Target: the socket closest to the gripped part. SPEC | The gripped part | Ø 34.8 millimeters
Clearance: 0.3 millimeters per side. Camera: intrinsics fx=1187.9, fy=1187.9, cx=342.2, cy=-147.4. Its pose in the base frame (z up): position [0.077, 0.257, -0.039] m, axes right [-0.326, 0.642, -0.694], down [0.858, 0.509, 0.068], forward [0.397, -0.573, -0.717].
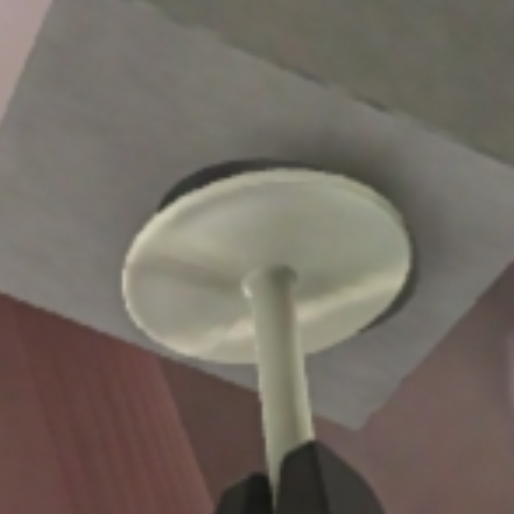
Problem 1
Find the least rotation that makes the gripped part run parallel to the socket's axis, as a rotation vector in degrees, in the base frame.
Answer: [16, 1, -5]

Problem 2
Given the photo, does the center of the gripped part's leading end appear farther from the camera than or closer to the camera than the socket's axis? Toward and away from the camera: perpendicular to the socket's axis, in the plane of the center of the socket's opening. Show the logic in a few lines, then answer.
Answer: Leading end at (268, 264), socket at (285, 253)
Gap along the axis ≈ 7.3 mm
Pushed straight in, it lands at (278, 216)
Its miss has a component of 34.8 px closer to the camera
Scale that way ≈ 5.0 px/mm
Offset = 34.8 / 5.0 = 7.0 mm
Answer: Closer

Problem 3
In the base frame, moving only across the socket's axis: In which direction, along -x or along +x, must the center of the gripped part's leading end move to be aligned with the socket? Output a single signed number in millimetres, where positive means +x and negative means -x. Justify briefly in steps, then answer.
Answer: Move right ≈ 1.9 mm, along [-0.15, 0.74, -0.65]
Move farther from the camera ≈ 7.0 mm, along [0.97, -0.01, -0.23]
x: 1.9 × -0.15 + 7.0 × 0.97 = 6.5 mm
Answer: 6.5

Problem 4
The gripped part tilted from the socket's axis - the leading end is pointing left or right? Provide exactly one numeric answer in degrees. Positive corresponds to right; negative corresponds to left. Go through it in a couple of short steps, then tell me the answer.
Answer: Leading end at (268, 264)
20 mm back along its center line: (287, 419)
If it were straight, that would be at (234, 417)
The difference has a component of 52.1 px right
At about 9.22 px/mm, that's 52.1 / 9.22 = 5.7 mm
Its tail end leans asin(5.7 / 20) = 17° that way, so its leading end points left
Answer: -17

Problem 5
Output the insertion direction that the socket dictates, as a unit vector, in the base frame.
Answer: [-0.18, -0.67, -0.72]

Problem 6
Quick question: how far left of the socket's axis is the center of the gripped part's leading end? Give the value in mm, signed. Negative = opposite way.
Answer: 1.9

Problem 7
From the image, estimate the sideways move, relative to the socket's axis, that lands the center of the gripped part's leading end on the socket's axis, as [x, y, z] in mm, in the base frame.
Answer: [6.5, 1.3, -2.8]

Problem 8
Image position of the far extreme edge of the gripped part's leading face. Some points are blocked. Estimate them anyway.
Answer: (251, 350)

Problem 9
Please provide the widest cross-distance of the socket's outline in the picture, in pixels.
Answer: 272 px

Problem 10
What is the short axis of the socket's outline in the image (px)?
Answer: 172 px

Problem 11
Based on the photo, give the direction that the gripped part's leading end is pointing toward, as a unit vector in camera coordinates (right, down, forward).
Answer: [-0.15, -0.56, 0.81]

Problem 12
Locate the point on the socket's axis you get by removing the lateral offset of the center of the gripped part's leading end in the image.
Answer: (275, 301)
